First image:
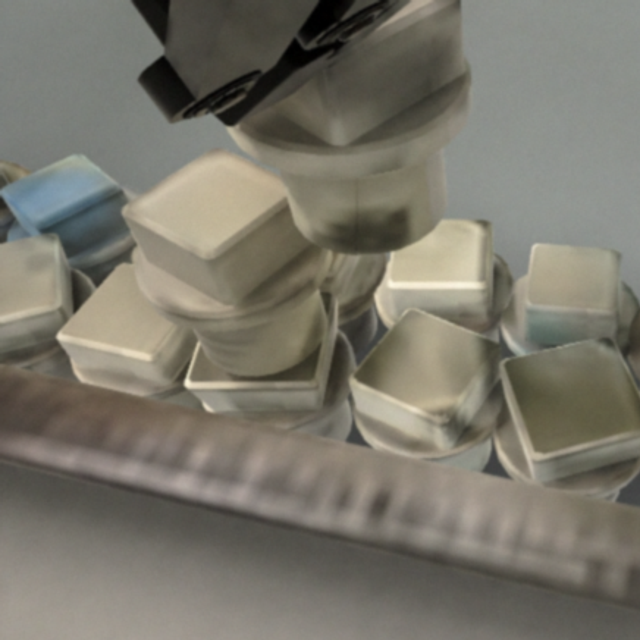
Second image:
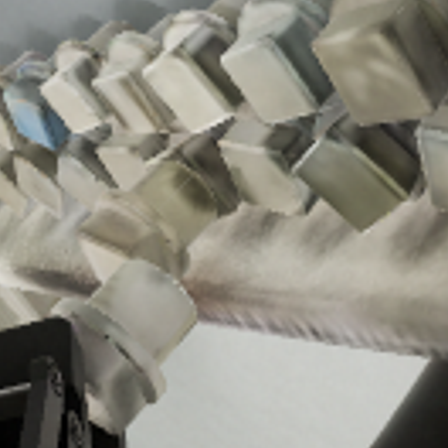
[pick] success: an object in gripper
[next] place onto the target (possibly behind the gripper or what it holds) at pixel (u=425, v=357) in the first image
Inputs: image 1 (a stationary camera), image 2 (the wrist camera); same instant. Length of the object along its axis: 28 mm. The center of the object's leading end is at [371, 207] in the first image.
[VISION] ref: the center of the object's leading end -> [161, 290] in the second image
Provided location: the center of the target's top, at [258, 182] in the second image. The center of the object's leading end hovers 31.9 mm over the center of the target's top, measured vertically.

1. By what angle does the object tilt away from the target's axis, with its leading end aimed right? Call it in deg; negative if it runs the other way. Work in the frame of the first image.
0

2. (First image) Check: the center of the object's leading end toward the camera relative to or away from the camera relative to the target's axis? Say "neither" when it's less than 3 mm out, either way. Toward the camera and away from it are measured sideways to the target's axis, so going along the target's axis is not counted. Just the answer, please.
neither

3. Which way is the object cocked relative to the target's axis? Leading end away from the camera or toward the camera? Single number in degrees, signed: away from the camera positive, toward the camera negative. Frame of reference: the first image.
2

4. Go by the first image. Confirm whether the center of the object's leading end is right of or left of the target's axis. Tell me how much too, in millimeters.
left, 3.9 mm

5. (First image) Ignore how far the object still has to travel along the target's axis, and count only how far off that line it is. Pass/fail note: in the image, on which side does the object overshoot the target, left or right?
Left

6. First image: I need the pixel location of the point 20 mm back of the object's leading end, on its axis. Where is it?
[344, 67]

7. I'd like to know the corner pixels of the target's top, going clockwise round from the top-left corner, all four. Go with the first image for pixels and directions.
[408, 301], [502, 339], [444, 420], [344, 376]

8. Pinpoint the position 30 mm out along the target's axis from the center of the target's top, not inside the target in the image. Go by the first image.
[403, 212]

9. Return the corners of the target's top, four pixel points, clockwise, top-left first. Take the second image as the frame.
[213, 142], [279, 156], [303, 222], [240, 205]

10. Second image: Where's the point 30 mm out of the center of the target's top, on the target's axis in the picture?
[172, 278]

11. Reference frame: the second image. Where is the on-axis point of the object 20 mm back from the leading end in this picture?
[98, 362]

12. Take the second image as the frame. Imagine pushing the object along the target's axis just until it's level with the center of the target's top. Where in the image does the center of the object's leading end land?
[253, 190]

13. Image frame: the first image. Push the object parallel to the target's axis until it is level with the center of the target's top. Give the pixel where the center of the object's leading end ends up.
[401, 363]

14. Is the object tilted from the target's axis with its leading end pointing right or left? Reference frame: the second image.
left
